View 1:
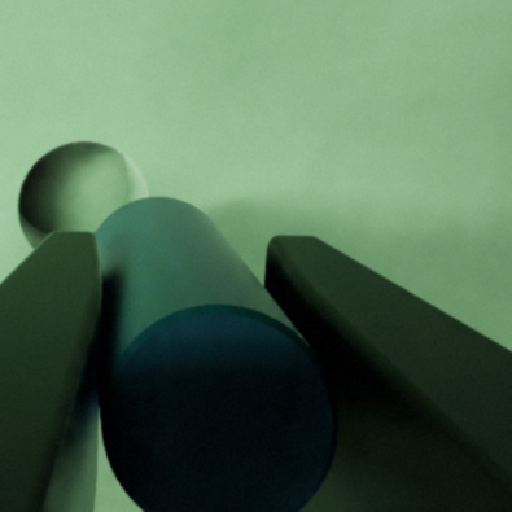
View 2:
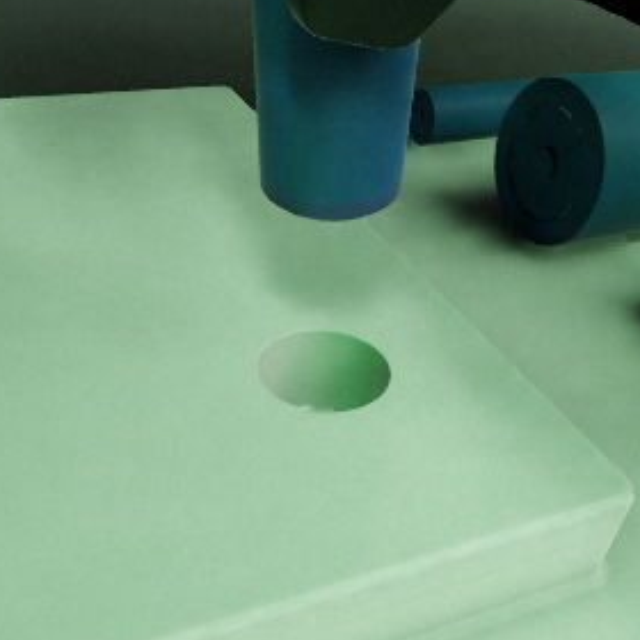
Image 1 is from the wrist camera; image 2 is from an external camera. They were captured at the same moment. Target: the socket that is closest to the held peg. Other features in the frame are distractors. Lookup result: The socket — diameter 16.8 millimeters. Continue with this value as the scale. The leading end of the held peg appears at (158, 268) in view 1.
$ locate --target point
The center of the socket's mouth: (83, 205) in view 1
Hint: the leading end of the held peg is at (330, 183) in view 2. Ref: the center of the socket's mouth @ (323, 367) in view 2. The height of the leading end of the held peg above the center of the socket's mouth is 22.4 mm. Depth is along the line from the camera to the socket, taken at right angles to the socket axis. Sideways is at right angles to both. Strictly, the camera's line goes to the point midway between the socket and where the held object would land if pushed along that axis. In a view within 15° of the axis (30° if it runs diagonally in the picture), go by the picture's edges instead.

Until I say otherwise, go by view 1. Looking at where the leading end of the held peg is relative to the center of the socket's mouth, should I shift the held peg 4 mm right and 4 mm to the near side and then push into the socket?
No. That move goes the wrong way. Swing the held peg's tail end 3° right and 9° to the far side, pivoting on its leading end. Move the held peg 4 mm left and 4 mm to the near side. Then slide it straight in.
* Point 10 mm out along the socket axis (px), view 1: (95, 227)
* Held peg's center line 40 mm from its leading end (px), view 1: (204, 385)
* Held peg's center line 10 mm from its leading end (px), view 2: (334, 98)
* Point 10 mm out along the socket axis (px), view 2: (330, 300)
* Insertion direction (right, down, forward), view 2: [-0.05, 0.79, 0.61]
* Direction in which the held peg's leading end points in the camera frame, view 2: [-0.01, 0.69, 0.72]
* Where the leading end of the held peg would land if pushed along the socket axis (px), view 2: (316, 343)
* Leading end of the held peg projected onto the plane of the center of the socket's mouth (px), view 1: (122, 213)
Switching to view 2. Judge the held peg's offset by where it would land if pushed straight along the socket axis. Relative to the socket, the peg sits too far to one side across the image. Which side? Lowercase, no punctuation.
left
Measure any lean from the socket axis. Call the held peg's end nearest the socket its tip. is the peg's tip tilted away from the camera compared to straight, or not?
yes
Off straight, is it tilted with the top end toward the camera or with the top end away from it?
Top toward
